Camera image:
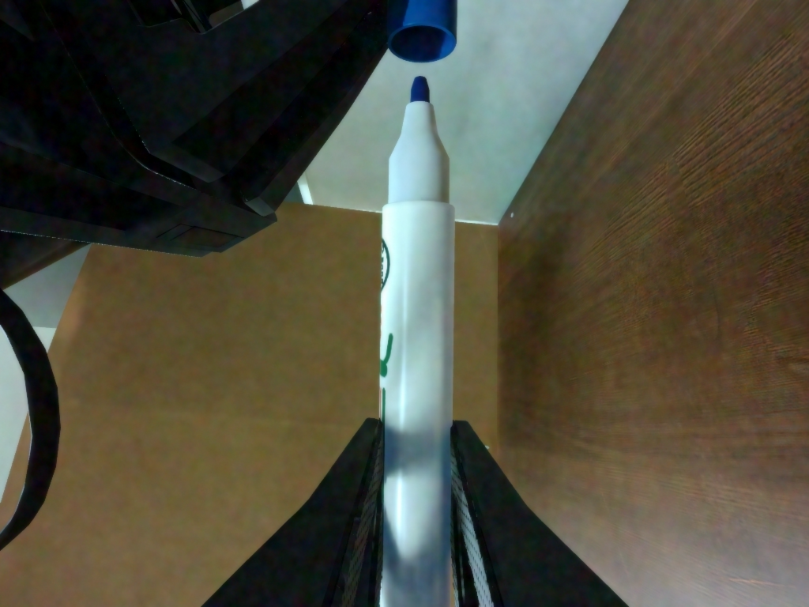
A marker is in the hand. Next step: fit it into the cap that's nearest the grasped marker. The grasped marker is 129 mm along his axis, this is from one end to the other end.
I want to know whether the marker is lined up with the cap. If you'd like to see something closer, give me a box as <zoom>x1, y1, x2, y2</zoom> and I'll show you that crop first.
<zoom>280, 0, 580, 300</zoom>
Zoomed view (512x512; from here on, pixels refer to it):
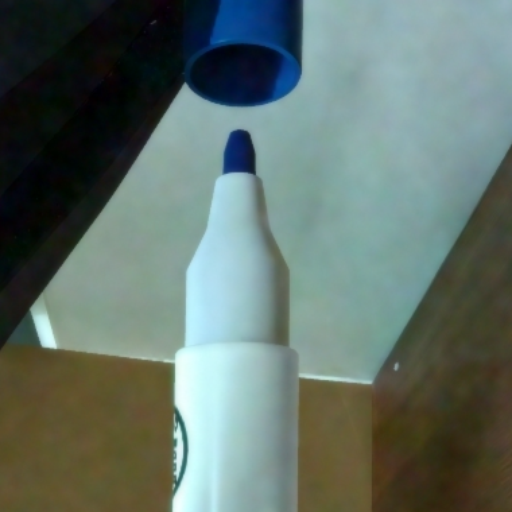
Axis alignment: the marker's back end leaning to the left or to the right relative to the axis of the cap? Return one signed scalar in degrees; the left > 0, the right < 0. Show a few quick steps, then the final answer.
Leading end at (239, 129)
30 mm back along its center line: (236, 373)
If it were straight, that would be at (234, 373)
The difference has a component of 1.7 px to the right
At about 8.01 px/mm, that's 1.7 / 8.01 = 0.2 mm
Its back end leans asin(0.2 / 30) = 0° that way
Answer: 0
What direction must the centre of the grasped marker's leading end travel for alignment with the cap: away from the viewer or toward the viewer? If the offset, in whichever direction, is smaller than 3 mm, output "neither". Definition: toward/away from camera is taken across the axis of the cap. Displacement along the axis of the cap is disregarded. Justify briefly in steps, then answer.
Leading end at (239, 129), cap at (242, 75)
Gap along the axis ≈ 9.1 mm
Pushed straight in, it lands at (241, 54)
Its miss has a component of 21.8 px toward the viewer
Scale that way ≈ 4.67 px/mm
Offset = 21.8 / 4.67 = 4.7 mm
Answer: Away
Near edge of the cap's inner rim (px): (242, 43)
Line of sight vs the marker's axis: 64 degrees
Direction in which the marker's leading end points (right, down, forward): [0.01, -1.00, -0.04]
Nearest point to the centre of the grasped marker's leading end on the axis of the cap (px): (240, 147)
